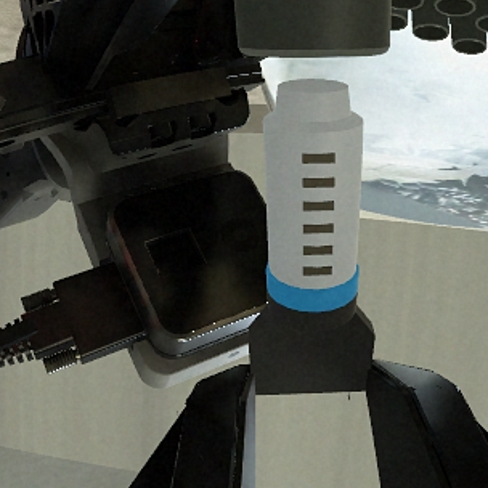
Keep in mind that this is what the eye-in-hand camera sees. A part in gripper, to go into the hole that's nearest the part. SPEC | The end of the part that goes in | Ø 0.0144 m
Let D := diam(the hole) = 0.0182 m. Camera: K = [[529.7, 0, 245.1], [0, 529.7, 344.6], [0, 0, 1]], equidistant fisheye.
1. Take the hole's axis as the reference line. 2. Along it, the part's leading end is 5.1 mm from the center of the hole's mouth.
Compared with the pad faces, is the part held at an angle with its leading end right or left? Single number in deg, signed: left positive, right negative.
0

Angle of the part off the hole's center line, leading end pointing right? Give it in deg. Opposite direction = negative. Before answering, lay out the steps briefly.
Leading end at x=312, y=85
50 mm back along its center line: x=310, y=356
If it were straight, that would be at x=315, y=363
The difference has a component of 5.0 px left
At about 5.33 px/mm, that's 5.0 / 5.33 = 0.9 mm
Its back end leans asin(0.9 / 50) = 1° that way, so its leading end points right
Answer: 1

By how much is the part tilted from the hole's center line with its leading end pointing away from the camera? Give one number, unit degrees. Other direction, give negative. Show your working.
Leading end at x=312, y=85
50 mm back along its center line: x=310, y=356
If it were straight, that would be at x=315, y=363
The difference has a component of 7.6 px away from the camera
At about 3.35 px/mm, that's 7.6 / 3.35 = 2.3 mm
Its back end leans asin(2.3 / 50) = 3° that way, so its leading end points toward the camera
Answer: -3
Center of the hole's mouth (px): x=314, y=49
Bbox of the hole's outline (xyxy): [248, 44, 381, 56]
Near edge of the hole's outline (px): x=314, y=56
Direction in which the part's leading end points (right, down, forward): [-0.06, -0.77, -0.64]
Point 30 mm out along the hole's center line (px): x=318, y=239
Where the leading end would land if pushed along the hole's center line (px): x=311, y=50
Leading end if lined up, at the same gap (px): x=315, y=84
